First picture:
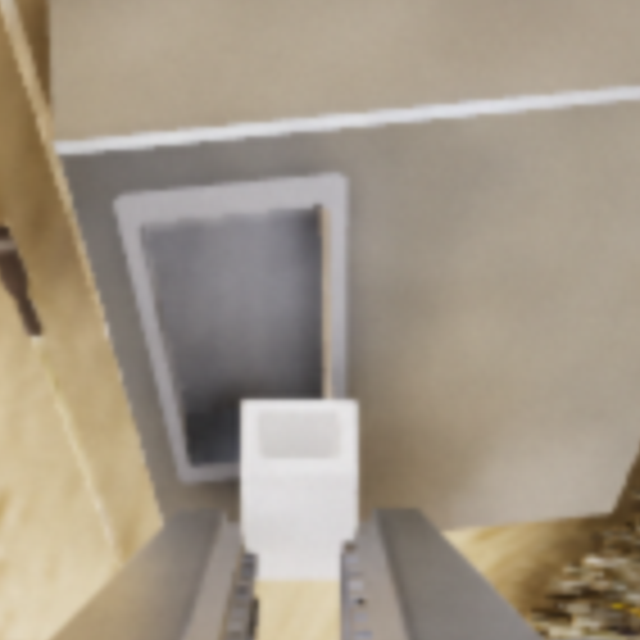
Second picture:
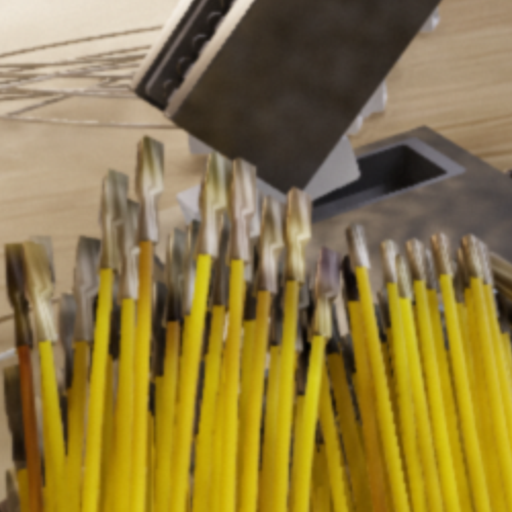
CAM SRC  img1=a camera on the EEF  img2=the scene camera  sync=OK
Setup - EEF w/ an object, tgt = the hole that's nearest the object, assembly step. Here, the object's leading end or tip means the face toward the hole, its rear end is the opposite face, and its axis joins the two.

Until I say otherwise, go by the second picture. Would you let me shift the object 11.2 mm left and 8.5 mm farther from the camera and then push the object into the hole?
No. That move goes the wrong way. Swing the object's rear end 10° right and 3° closer to the camera, pivoting on its leading end. Move the object 11.2 mm right and 8.5 mm farther from the camera. Then slide it straight in.
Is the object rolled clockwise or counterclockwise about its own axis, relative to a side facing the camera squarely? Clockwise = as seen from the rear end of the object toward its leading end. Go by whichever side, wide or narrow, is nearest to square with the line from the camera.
Counterclockwise
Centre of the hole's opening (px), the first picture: [249, 355]
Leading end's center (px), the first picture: [298, 466]
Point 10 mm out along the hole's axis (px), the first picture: [260, 452]
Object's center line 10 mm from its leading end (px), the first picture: [299, 564]
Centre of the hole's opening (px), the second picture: [343, 185]
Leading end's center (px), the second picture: [274, 204]
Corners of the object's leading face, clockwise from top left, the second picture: [188, 230], [335, 161], [362, 177], [208, 251]
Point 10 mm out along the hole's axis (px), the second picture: [336, 130]
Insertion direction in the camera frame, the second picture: [0.16, 0.89, 0.42]
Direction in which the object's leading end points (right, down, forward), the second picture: [0.33, 0.87, 0.36]
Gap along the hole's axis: 2.6 mm
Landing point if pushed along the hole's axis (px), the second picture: [276, 219]
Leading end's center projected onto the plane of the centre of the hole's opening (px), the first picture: [295, 444]
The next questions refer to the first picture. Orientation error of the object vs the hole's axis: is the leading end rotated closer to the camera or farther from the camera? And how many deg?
8° closer
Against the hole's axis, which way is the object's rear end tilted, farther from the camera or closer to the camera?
Farther
